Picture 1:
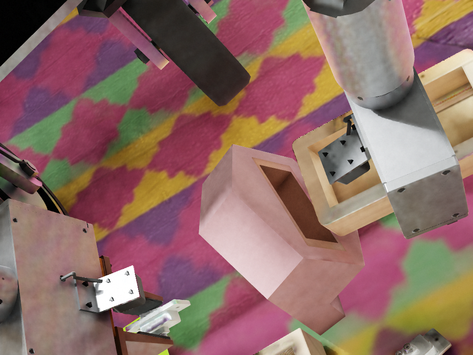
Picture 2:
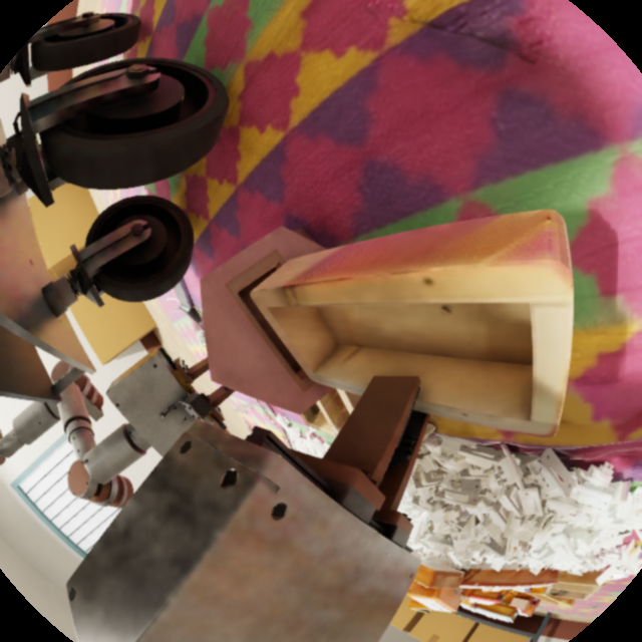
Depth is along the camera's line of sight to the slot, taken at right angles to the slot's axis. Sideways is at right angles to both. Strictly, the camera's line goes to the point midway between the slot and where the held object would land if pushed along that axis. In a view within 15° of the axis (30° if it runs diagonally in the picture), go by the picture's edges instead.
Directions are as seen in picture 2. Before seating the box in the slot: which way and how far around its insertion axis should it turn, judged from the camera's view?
clockwise 3°
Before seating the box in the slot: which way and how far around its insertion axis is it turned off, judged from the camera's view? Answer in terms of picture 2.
counterclockwise 3°
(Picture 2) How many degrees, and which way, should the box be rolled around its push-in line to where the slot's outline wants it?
3° clockwise.
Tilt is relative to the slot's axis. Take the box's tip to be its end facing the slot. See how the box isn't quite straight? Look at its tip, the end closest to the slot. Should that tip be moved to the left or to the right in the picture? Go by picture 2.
Right
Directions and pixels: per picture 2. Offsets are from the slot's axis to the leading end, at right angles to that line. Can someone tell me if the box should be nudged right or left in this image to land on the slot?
It should be nudged left.
